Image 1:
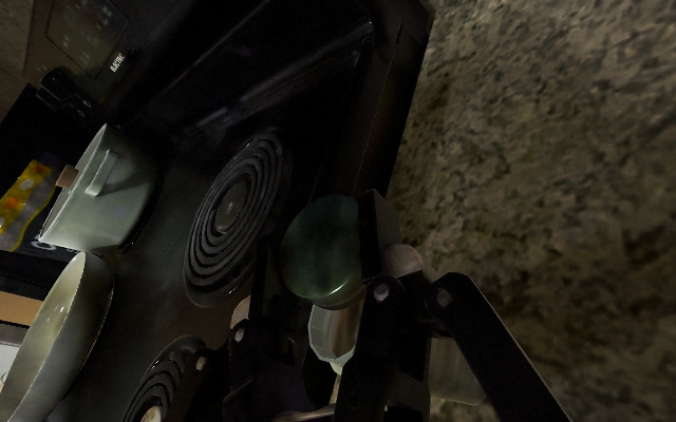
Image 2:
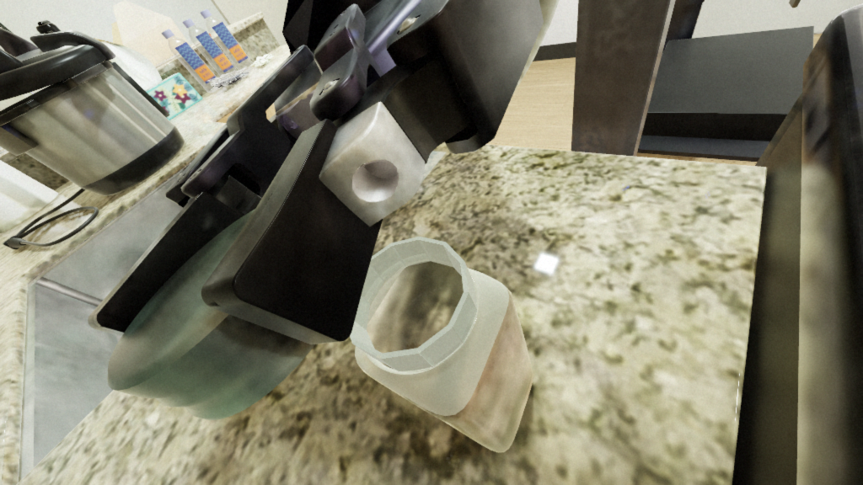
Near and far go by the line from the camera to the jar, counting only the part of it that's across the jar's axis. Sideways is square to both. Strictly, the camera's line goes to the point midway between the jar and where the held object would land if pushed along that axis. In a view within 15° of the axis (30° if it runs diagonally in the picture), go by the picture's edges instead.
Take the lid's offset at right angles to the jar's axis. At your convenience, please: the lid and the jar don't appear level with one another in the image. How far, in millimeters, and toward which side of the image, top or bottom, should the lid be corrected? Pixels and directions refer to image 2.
Toward the top, 24 mm
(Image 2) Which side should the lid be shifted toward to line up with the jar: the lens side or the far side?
the lens side
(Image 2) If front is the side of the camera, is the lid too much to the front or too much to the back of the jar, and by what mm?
Too much to the back, 10 mm.
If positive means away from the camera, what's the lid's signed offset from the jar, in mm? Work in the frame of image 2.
+10 mm
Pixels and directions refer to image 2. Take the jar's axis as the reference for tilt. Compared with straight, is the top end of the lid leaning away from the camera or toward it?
Away
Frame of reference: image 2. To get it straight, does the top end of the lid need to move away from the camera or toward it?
Toward
